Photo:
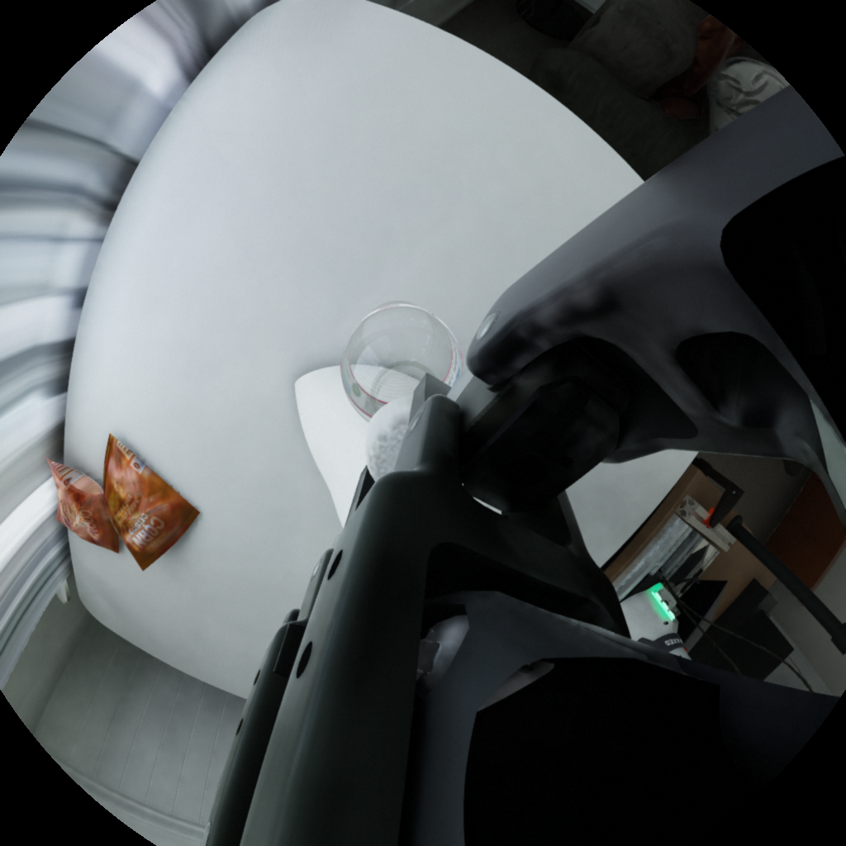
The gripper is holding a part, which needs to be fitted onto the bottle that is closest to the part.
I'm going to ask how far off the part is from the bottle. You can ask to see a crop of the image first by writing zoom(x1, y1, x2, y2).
zoom(310, 300, 510, 500)
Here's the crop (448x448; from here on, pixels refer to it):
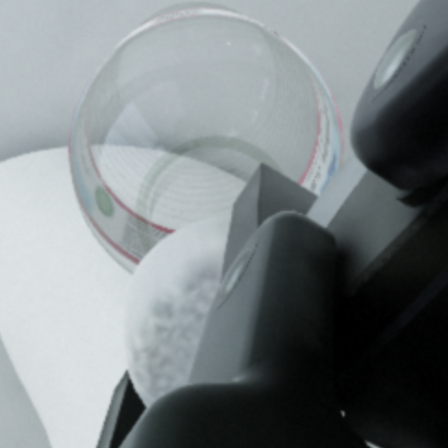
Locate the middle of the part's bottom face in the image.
x=230, y=311
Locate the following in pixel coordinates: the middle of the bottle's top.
x=217, y=234
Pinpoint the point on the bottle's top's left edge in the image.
x=149, y=244
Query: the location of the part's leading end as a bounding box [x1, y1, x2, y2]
[122, 212, 334, 397]
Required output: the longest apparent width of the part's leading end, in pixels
214 px
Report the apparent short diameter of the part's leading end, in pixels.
182 px
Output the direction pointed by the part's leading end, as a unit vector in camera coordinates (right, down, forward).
[-0.17, -0.47, 0.87]
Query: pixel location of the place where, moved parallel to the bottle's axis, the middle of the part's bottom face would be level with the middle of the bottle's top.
x=220, y=245
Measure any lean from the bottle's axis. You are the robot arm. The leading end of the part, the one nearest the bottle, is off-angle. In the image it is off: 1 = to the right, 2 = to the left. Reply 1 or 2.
2
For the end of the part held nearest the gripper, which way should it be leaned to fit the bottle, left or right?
left
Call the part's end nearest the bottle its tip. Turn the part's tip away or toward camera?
away
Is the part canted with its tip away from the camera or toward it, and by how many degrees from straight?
Tip toward the camera, 7°
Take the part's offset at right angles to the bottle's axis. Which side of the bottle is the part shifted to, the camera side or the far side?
The far side, 2.0 mm.
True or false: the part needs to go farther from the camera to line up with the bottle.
False
